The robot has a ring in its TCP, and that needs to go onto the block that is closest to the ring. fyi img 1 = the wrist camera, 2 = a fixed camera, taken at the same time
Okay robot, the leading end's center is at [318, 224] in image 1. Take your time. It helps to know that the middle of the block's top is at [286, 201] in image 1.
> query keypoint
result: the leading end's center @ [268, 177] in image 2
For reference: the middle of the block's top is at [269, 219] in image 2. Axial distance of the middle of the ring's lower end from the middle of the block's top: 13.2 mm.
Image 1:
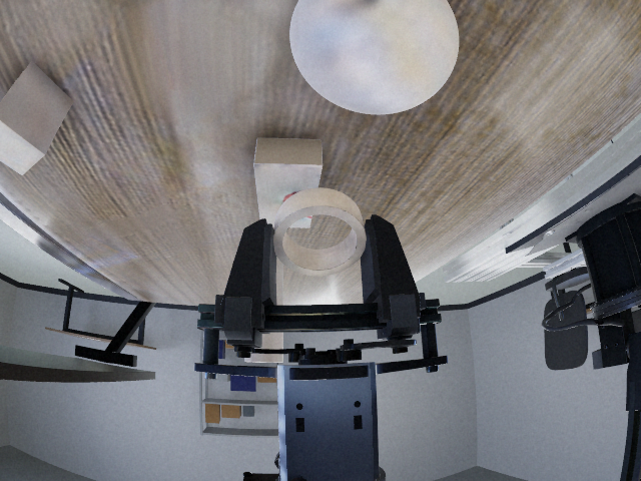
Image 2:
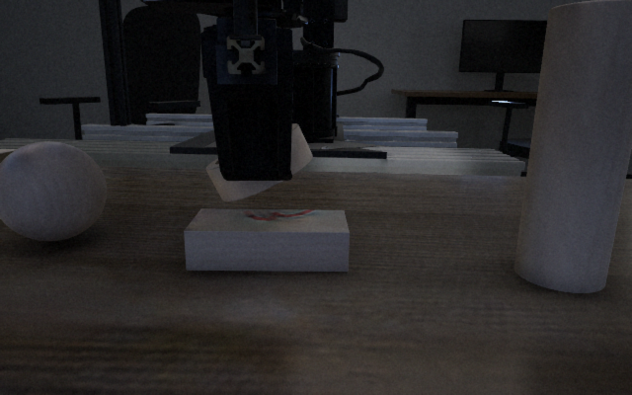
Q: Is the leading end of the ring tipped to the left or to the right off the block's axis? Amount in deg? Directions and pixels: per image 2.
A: 25 deg right
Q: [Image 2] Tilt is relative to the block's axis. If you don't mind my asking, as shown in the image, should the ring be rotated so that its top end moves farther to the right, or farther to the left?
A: Its top end should move 25° farther to the right.
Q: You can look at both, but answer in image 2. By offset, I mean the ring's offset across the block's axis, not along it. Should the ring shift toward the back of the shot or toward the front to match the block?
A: Toward the front
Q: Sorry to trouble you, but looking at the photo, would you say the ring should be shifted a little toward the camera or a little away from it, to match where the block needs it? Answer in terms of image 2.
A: toward
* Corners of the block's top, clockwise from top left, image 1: [252, 163], [323, 165], [310, 228], [260, 227]
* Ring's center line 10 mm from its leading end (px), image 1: [319, 237]
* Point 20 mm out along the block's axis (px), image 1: [285, 238]
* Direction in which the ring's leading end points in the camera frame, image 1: [-0.04, -0.66, 0.75]
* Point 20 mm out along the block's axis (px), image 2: [269, 168]
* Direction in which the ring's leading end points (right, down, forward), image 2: [0.41, 0.87, 0.27]
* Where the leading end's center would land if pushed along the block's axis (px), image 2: [268, 208]
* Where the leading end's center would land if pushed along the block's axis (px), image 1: [317, 200]
